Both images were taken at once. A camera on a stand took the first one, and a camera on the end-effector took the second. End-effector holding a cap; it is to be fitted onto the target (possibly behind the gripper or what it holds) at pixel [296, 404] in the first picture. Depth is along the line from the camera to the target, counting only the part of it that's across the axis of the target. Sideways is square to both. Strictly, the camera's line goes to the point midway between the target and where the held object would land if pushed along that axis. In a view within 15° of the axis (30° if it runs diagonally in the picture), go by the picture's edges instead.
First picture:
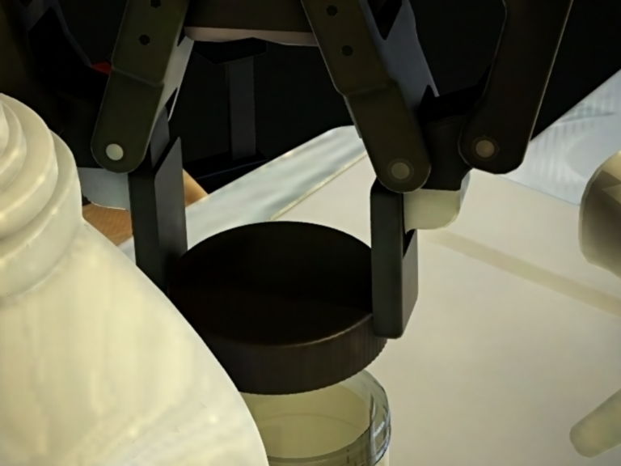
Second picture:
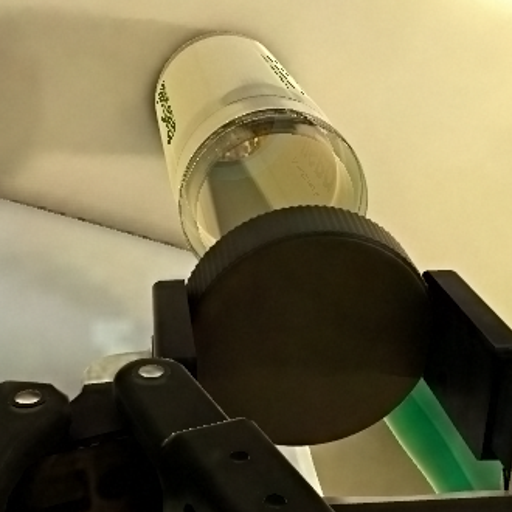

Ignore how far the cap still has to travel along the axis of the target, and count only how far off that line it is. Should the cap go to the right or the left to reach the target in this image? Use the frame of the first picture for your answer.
The right
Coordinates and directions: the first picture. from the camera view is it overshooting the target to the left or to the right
to the left
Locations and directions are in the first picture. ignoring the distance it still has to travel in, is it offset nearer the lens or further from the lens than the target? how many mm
nearer the lens, 10.5 mm
